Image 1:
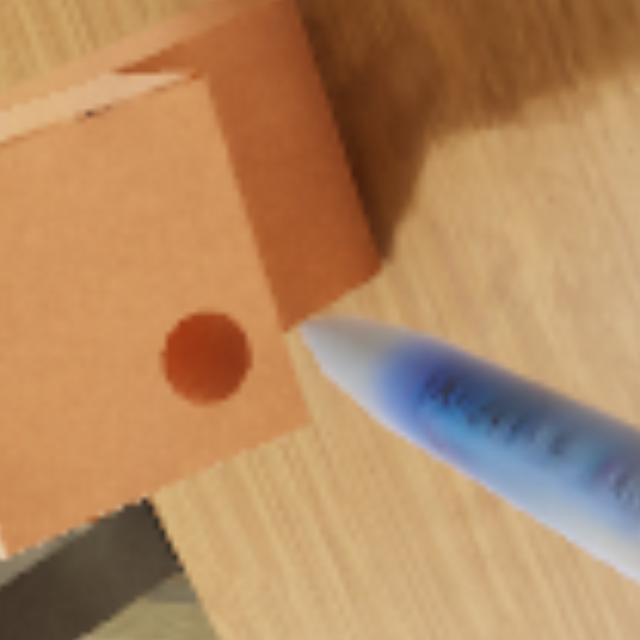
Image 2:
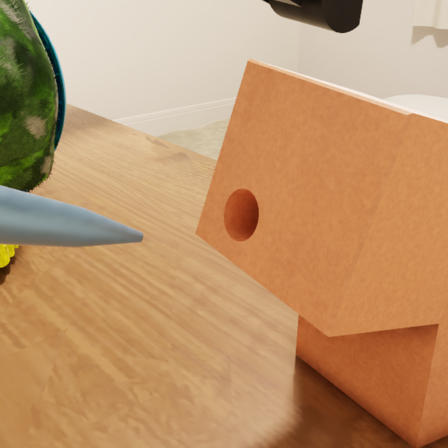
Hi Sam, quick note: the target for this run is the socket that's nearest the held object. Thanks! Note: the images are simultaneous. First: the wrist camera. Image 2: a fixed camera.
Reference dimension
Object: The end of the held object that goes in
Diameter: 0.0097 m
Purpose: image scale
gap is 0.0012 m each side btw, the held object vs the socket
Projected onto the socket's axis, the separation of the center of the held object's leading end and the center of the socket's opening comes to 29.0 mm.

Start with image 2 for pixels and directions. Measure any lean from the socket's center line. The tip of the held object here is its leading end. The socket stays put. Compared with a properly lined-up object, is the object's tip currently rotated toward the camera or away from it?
The tip is rotated 2° away from the camera.
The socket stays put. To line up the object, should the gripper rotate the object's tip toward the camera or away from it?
Rotate the tip 2° toward the camera.
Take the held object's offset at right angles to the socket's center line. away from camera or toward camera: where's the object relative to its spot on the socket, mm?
toward camera, 4.9 mm
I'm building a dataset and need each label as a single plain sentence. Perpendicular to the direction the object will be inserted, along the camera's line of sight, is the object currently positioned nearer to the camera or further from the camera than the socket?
It is positioned nearer to the camera.
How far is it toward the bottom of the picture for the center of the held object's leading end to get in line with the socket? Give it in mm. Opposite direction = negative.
-5.7
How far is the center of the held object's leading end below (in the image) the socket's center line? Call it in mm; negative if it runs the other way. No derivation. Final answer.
5.7
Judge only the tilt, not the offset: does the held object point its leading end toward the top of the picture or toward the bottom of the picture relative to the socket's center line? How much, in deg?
down, 6 degrees
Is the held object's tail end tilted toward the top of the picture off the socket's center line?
yes
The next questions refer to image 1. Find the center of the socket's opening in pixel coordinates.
(207, 358)
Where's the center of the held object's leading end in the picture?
(308, 327)
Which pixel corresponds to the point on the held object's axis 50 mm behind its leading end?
(499, 428)
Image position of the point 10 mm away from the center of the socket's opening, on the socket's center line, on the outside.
(236, 369)
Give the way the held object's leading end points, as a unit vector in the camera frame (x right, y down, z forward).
[-0.34, -0.29, 0.89]
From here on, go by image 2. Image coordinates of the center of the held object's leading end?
(140, 237)
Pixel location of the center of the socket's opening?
(240, 215)
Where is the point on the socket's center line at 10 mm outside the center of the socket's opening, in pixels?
(205, 212)
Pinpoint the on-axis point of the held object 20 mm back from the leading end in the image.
(39, 221)
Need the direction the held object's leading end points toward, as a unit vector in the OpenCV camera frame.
[0.73, 0.17, 0.67]
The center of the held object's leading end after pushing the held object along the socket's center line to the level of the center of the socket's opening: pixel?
(253, 241)
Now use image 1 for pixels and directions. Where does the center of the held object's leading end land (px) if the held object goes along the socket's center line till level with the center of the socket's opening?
(215, 300)
